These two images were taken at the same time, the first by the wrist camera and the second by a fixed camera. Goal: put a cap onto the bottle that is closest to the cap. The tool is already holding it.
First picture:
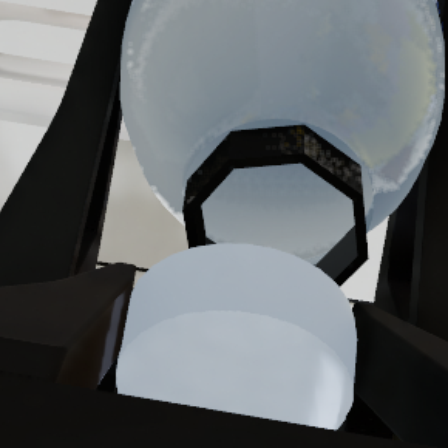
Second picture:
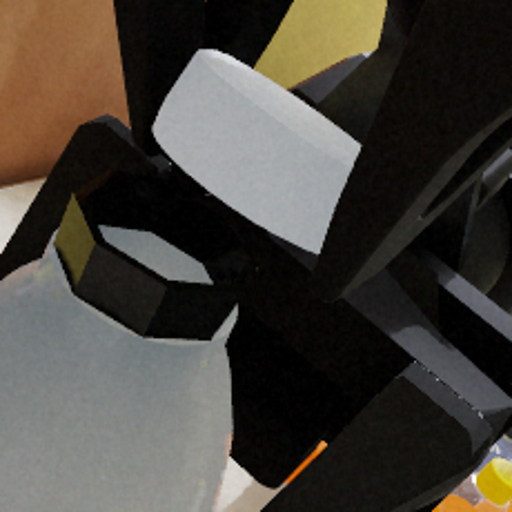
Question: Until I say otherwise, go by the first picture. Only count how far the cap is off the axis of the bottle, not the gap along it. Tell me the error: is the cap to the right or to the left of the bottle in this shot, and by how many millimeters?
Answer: To the left, 3.7 millimeters

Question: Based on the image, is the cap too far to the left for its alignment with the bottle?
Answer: Yes

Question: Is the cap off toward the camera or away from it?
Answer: away

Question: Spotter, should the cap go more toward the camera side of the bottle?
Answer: Yes

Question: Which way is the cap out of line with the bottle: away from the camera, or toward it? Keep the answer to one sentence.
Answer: It is out of line away from the camera.

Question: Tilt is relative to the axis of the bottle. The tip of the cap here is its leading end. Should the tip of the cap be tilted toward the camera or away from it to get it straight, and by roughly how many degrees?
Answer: Away from the camera, 14°
